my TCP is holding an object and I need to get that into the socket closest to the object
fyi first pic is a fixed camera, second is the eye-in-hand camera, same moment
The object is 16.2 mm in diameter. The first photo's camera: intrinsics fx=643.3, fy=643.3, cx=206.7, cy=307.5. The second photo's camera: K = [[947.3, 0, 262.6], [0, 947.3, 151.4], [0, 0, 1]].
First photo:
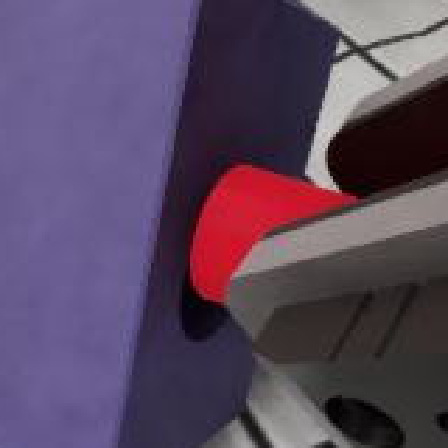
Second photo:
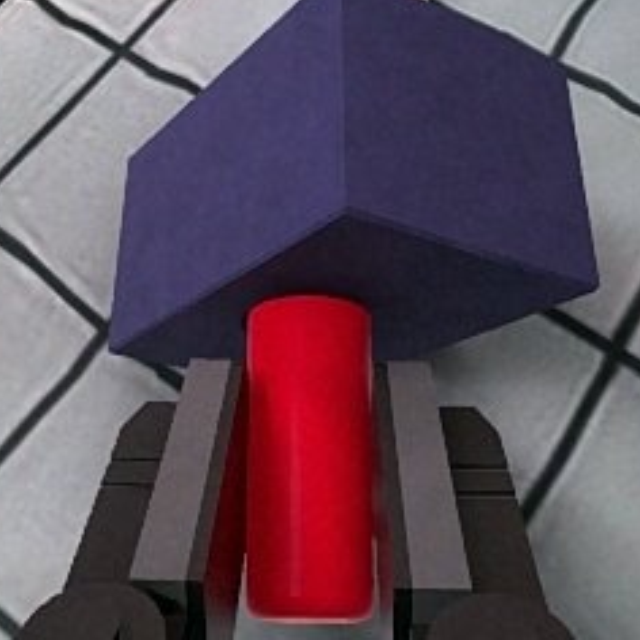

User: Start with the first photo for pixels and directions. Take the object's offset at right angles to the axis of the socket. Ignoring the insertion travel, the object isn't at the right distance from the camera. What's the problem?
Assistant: It's too close to the camera.

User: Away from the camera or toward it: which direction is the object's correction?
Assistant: Away from the camera.

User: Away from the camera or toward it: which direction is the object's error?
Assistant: Toward the camera.

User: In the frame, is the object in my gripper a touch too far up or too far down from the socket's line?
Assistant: up

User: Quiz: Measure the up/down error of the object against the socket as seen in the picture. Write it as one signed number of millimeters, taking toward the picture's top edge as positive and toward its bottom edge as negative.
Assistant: +4.7 mm
